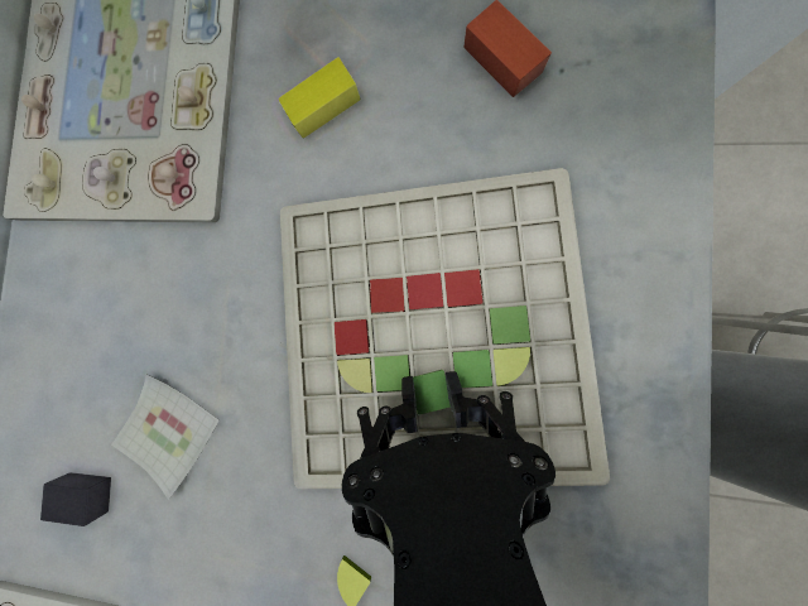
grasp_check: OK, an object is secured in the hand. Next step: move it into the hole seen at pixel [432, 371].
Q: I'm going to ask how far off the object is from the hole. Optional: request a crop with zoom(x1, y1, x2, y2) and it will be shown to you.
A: zoom(370, 320, 500, 450)
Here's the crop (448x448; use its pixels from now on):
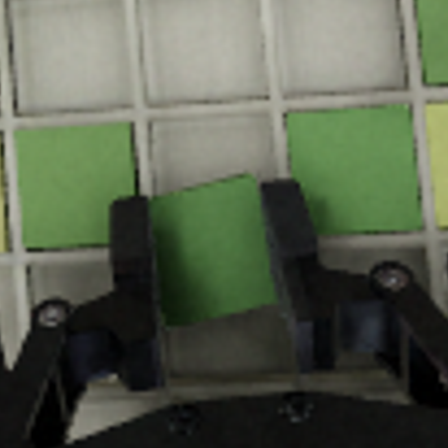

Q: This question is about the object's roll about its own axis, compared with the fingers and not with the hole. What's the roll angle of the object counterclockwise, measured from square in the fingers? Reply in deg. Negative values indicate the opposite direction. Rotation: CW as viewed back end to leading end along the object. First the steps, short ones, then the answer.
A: Across its leading end, its midline runs from (149, 262) to (268, 231)
Square in the fingers, that would run from (148, 253) to (270, 240)
So it's rolled about 8° counterclockwise
So: 8

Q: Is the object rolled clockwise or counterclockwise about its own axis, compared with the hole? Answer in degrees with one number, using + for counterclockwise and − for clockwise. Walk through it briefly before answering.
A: Across its leading end, its midline runs from (149, 262) to (268, 231)
Matched to the hole, that would run from (148, 251) to (270, 242)
So it's rolled about 10° counterclockwise
So: 10

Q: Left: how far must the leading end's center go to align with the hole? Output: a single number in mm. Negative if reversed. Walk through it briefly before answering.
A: Leading end at (209, 247), hole at (214, 179)
Gap along the axis ≈ 3.2 mm
Pushed straight in, it lands at (209, 242)
Its miss has a component of 5.2 px left
Scale that way ≈ 4.71 px/mm
Offset = 5.2 / 4.71 = 1.1 mm
So: -1.1

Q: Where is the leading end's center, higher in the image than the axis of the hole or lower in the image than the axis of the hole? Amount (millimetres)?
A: lower, 13.2 mm

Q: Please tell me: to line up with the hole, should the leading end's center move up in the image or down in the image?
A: up

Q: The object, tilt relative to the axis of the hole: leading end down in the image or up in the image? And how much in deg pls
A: Unclear from this view: probably between 29° up and 8° down. I'd look again from closer, or from another side.

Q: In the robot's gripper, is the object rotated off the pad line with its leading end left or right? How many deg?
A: Hard to tell from this view: probably between 34° left and 22° right. I'd look again from closer, or from another side.

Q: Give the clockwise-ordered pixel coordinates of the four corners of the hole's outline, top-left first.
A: (146, 121), (271, 112), (283, 239), (157, 246)

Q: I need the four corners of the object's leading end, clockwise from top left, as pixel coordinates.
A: (134, 201), (252, 170), (285, 293), (165, 324)

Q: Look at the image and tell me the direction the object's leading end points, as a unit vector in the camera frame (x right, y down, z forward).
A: [0.05, 0.10, 0.99]

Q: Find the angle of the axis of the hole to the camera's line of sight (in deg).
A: 13°

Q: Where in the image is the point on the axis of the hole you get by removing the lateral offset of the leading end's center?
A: (214, 183)

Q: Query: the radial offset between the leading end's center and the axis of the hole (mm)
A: 13.3 mm
